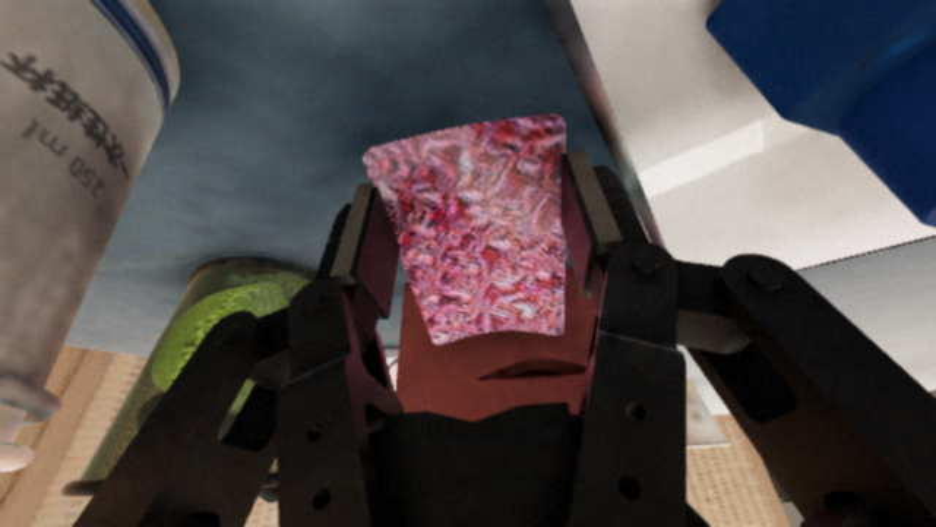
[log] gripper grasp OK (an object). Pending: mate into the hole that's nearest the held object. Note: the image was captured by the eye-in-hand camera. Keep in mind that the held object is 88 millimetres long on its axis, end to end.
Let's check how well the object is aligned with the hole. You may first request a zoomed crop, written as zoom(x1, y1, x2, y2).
zoom(290, 0, 730, 440)
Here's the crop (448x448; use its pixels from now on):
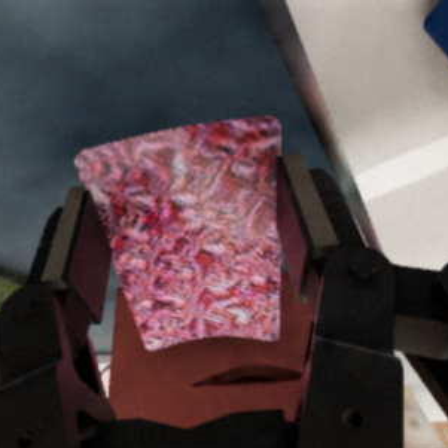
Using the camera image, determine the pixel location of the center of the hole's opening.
(251,373)
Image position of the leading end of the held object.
(211,341)
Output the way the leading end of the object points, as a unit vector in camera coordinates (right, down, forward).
[0.17, 0.77, 0.61]
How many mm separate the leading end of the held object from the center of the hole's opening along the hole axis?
Unclear from nearly end-on: probably 16 to 34 mm. A side view would settle it.
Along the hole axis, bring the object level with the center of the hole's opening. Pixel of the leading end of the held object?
(215,359)
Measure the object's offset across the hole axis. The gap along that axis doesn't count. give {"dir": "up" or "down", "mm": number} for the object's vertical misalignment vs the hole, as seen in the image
{"dir": "up", "mm": 7}
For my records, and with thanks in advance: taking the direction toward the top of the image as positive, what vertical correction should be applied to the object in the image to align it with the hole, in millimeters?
-7 mm
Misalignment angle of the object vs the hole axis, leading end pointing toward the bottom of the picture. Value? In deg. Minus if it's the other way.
+20
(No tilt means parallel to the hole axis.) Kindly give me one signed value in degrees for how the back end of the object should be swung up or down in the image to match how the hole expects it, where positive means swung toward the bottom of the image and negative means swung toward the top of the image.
+20°
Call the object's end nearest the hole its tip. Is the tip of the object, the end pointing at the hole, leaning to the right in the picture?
Yes
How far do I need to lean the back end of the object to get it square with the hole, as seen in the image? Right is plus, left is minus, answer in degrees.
3°
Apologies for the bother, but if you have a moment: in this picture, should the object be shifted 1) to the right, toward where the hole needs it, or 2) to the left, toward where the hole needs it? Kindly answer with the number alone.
1
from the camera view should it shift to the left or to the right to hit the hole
to the right
